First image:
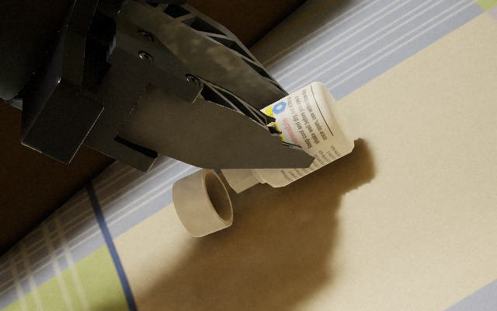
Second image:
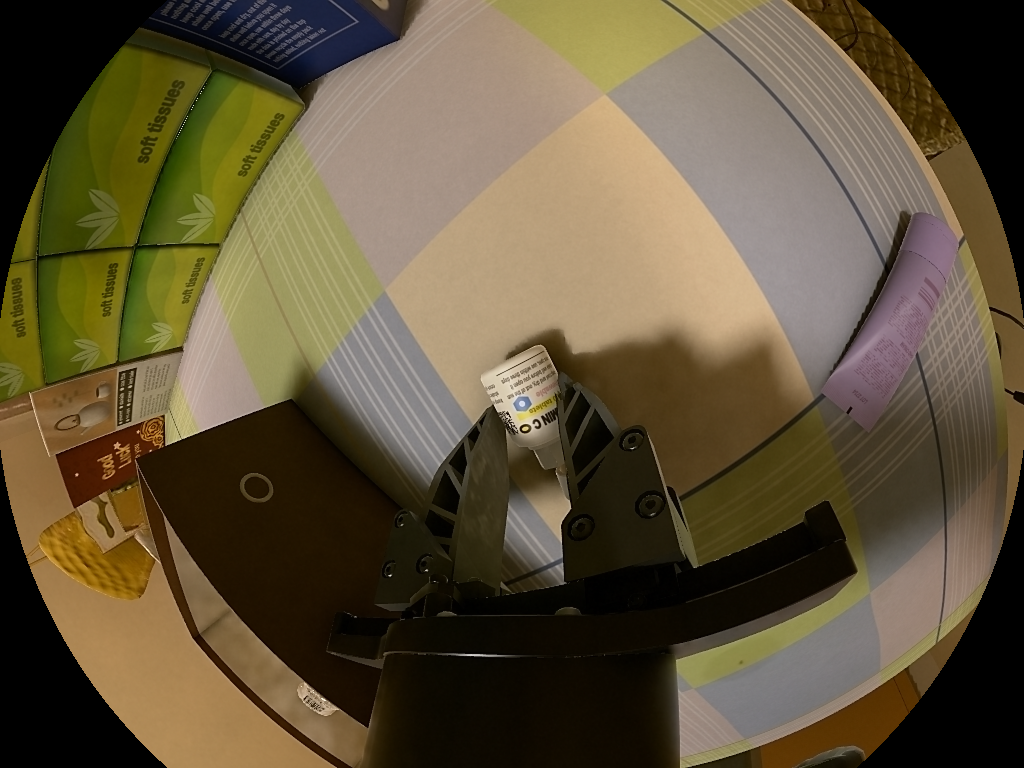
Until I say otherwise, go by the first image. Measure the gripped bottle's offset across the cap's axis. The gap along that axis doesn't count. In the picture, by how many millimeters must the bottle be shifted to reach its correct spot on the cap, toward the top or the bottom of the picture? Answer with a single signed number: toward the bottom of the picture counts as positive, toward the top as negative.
+7.1 mm

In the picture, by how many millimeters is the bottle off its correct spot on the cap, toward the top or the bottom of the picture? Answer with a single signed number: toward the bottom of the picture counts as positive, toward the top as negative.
-7.1 mm

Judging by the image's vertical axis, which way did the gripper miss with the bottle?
Up

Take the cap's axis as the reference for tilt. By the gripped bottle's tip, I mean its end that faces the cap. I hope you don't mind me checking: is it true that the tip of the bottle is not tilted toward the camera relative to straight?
No

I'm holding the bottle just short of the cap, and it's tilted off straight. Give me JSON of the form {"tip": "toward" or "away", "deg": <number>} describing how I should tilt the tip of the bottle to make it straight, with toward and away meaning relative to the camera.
{"tip": "away", "deg": 6}

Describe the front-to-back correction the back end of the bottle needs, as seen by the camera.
Leaning toward the camera

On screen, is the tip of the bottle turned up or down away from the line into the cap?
down

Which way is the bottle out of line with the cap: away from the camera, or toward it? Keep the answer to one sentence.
It is out of line away from the camera.

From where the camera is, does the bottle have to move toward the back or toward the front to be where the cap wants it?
front
